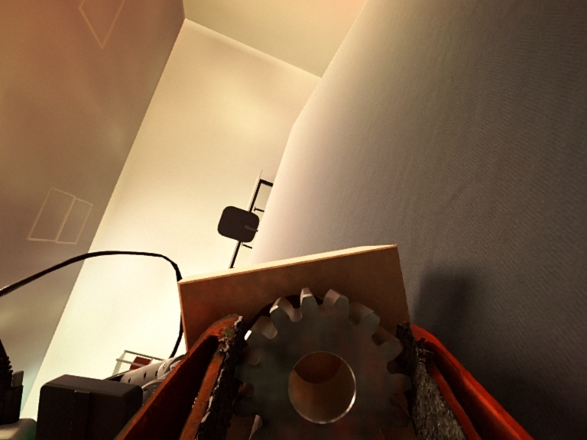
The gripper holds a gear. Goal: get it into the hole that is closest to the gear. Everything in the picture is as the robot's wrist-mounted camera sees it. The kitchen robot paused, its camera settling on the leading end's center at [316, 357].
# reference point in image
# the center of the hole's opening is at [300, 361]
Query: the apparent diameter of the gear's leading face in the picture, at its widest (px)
144 px

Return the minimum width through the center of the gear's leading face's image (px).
136 px

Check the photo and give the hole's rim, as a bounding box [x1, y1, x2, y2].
[234, 295, 360, 431]

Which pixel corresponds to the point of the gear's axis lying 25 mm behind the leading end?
[321, 386]

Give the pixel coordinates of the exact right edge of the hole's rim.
[361, 356]

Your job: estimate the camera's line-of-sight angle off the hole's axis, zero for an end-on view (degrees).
22°

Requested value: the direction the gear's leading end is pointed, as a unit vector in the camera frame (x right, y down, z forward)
[0.02, 0.14, 0.99]

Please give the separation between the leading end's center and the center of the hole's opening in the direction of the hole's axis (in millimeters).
7.9 mm

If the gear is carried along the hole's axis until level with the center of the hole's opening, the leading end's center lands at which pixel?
[309, 349]

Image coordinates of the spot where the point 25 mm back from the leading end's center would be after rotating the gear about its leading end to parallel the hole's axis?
[347, 390]

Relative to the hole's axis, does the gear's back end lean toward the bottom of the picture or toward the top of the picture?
up

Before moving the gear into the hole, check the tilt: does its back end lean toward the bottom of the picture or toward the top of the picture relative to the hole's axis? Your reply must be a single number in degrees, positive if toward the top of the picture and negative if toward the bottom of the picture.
2

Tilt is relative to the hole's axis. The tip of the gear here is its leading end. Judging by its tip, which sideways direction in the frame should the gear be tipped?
Left

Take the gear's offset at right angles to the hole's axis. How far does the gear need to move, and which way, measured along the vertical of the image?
3.4 mm toward the bottom

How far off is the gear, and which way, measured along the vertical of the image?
3.4 mm toward the top
